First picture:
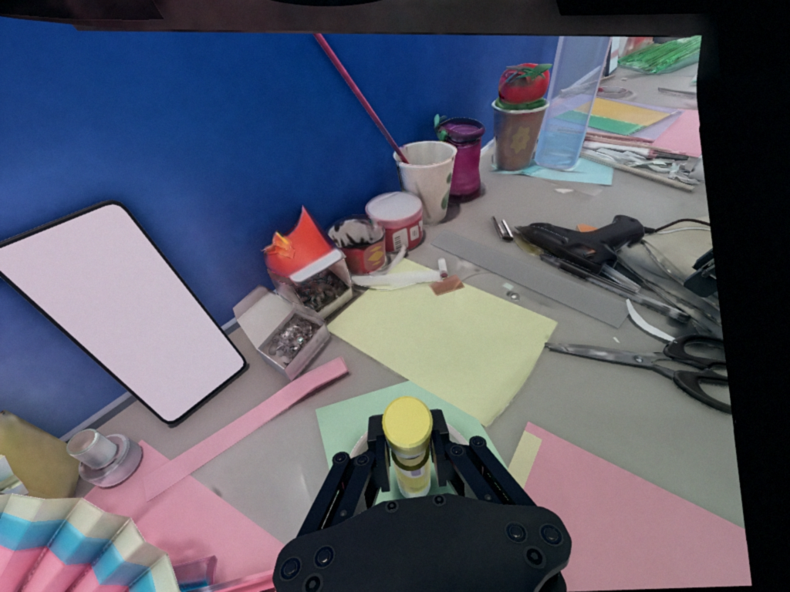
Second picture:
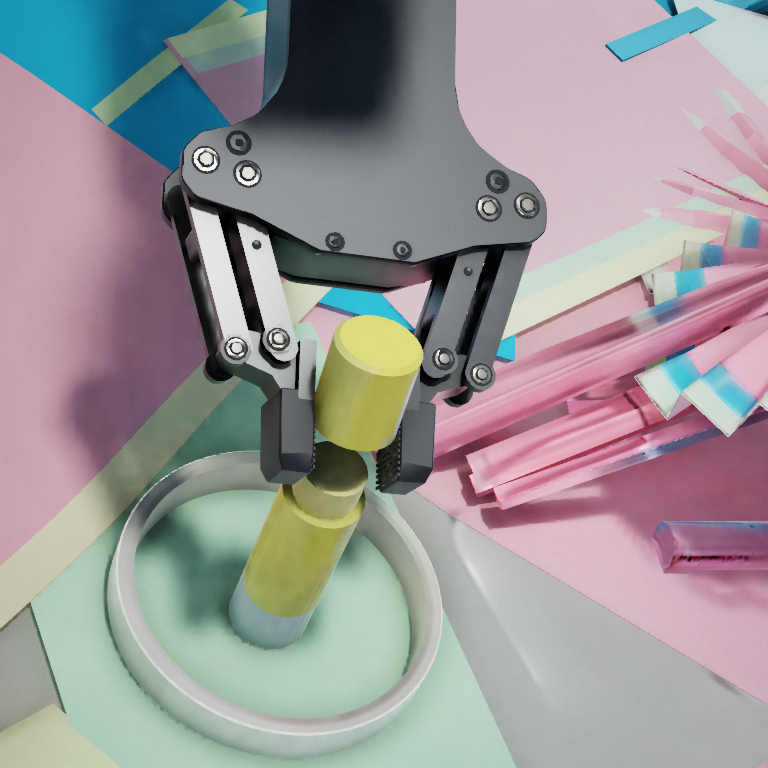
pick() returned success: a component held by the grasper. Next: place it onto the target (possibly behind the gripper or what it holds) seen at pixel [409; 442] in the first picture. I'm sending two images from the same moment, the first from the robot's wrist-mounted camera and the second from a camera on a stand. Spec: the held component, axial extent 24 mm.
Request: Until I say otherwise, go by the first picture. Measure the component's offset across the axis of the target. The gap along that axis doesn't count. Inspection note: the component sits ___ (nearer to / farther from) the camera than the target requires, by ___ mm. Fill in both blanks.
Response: Nearer to, 2.2 mm
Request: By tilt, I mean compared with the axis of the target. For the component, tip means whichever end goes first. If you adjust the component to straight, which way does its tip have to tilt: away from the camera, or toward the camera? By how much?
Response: Toward the camera, 9.6 degrees
